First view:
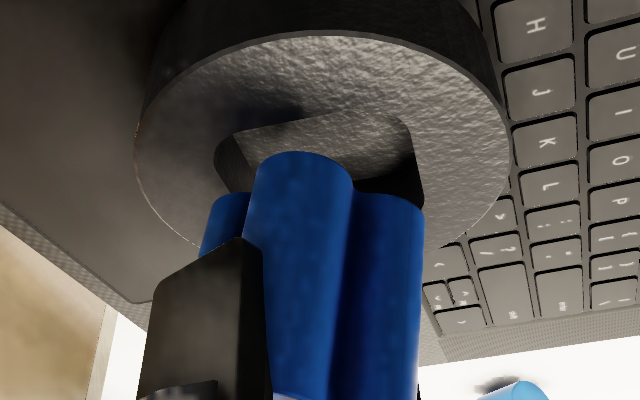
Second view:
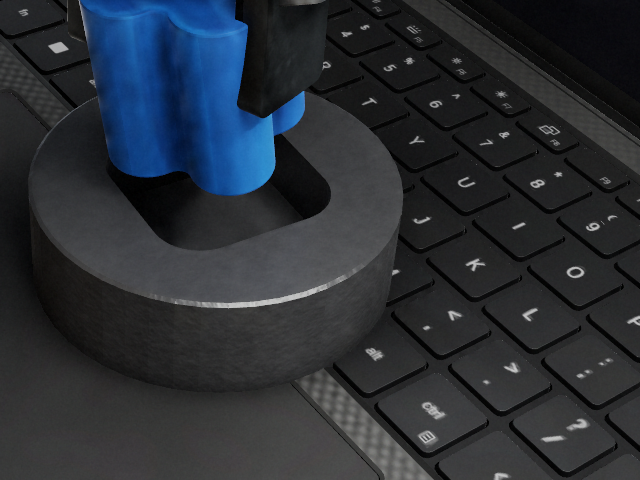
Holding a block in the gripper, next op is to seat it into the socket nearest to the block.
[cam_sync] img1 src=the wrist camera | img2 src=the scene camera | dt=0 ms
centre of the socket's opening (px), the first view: [323, 183]
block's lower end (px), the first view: [315, 216]
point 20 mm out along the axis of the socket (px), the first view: [325, 264]
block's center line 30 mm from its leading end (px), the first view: [293, 363]
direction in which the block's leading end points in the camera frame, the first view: [0.12, -0.83, 0.54]
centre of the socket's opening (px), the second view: [218, 177]
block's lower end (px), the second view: [208, 128]
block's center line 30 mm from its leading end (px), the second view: [195, 14]
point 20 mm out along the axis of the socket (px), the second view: [221, 100]
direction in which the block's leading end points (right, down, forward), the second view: [0.03, 0.68, 0.73]
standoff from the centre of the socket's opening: 10.9 mm
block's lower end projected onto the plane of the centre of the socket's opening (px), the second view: [206, 169]
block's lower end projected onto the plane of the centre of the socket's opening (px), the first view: [314, 174]
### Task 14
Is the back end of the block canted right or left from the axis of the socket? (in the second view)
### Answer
left
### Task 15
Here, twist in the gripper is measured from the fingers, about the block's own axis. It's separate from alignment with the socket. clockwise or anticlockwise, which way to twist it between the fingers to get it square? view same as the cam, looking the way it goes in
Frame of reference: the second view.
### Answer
clockwise
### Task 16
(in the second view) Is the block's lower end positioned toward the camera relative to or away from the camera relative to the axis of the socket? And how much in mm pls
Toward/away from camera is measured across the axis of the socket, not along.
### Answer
away, 2.5 mm
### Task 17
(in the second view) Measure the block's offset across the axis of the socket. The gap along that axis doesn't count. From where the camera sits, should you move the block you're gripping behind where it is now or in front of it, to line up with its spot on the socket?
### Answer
In front
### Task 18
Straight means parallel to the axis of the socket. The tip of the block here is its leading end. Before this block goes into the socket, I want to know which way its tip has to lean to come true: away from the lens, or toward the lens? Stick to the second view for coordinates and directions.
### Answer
Toward the lens
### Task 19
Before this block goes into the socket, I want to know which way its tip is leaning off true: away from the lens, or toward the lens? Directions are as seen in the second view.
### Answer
Away from the lens
